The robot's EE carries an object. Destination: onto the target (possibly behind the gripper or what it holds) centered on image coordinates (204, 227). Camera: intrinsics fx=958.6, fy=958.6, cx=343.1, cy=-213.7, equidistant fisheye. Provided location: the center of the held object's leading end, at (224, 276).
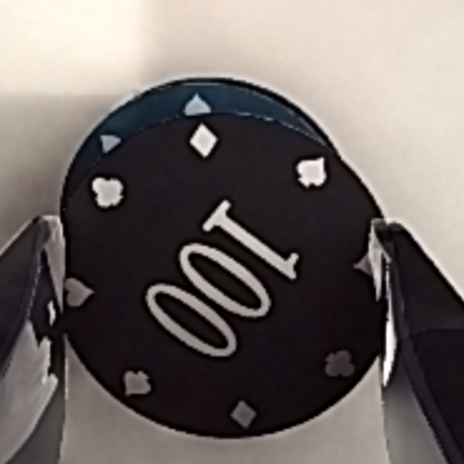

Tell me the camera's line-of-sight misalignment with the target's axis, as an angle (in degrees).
18
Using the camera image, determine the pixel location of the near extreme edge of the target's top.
(234, 87)
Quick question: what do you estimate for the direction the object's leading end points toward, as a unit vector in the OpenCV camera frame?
[-0.06, 0.29, 0.95]
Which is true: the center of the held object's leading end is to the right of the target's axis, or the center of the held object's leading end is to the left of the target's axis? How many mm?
3.5 mm right
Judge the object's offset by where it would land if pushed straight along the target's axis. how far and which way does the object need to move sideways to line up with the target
3.5 mm left
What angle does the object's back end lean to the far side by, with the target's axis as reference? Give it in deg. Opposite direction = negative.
-7
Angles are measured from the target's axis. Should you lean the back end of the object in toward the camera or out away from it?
away
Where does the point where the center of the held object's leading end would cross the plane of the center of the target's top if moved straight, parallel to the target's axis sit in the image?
(231, 232)
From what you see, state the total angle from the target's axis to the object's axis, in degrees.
8
